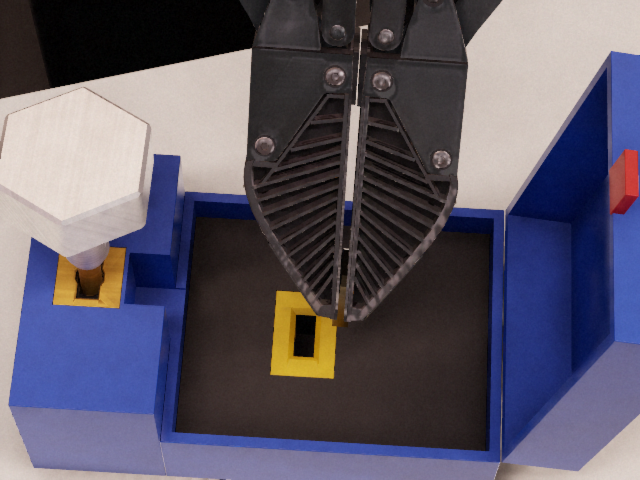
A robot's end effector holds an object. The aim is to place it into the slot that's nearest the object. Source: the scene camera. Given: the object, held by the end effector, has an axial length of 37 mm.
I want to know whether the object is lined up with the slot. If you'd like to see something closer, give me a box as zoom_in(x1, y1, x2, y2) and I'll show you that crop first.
zoom_in(240, 220, 420, 400)
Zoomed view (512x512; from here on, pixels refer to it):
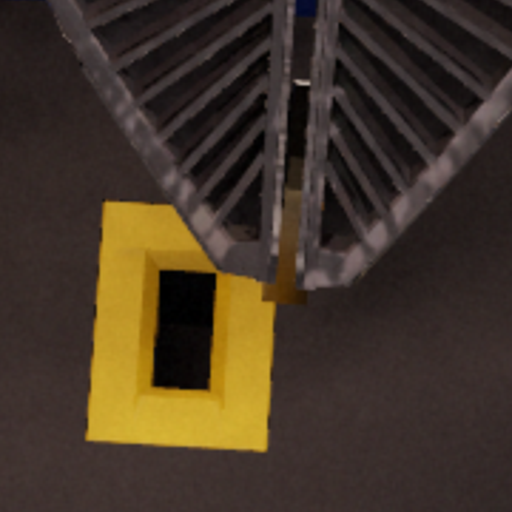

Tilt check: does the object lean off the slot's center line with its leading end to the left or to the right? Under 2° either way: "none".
none

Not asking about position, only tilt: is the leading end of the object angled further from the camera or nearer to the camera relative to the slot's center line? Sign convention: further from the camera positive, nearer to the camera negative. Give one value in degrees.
5

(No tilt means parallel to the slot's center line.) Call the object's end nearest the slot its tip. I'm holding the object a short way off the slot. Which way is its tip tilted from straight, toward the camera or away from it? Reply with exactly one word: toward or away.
away

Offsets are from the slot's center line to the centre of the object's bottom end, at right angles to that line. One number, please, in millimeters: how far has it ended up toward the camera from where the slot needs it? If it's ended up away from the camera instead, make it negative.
-1 mm

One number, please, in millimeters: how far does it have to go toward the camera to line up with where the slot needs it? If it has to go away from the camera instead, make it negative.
+1 mm

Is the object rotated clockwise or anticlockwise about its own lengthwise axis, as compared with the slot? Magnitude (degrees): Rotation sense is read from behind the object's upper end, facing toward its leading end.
1° clockwise

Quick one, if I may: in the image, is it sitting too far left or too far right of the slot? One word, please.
right

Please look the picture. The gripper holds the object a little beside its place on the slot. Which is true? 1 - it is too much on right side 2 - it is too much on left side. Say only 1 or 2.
1
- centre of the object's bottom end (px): (288, 247)
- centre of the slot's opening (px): (184, 324)
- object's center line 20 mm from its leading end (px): (295, 181)
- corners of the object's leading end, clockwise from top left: (271, 189), (316, 193), (306, 305), (261, 301)
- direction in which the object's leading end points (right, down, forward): [-0.02, 0.34, 0.94]
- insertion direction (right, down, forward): [-0.02, 0.43, 0.90]
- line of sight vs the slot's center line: 22°
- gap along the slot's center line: 18 mm
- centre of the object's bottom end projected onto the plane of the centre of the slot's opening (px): (284, 318)
